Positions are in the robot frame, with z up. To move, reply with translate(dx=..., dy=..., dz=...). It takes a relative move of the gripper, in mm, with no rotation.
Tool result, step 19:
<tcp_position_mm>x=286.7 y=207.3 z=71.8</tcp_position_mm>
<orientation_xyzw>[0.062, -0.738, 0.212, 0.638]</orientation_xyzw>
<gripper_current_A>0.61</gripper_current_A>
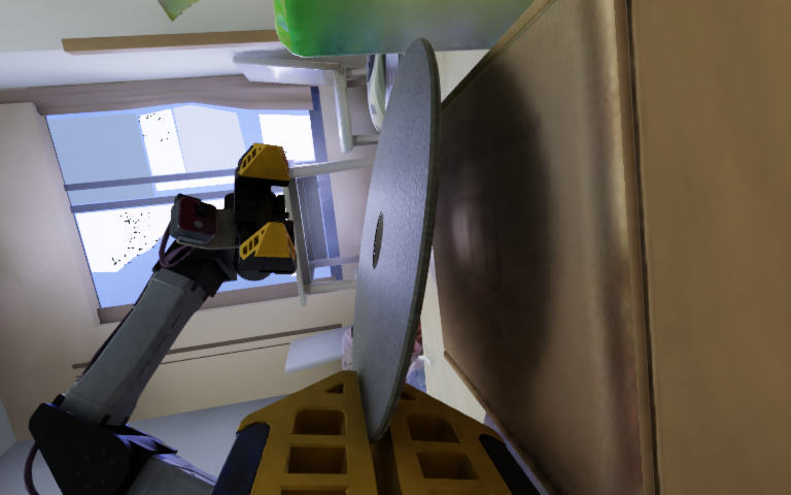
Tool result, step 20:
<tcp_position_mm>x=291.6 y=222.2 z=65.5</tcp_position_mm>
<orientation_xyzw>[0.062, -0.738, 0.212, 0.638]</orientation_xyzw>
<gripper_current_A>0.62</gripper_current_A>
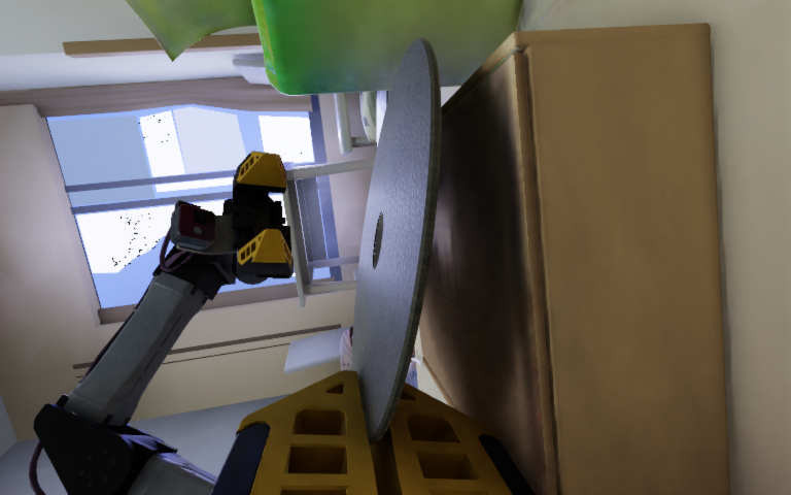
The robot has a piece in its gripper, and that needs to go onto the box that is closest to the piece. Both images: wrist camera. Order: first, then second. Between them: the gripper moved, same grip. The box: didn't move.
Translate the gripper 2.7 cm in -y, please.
translate(dx=0.0, dy=-27.0, dz=0.0)
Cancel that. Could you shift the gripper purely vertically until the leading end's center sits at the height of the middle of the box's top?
translate(dx=0.0, dy=0.0, dz=-16.1)
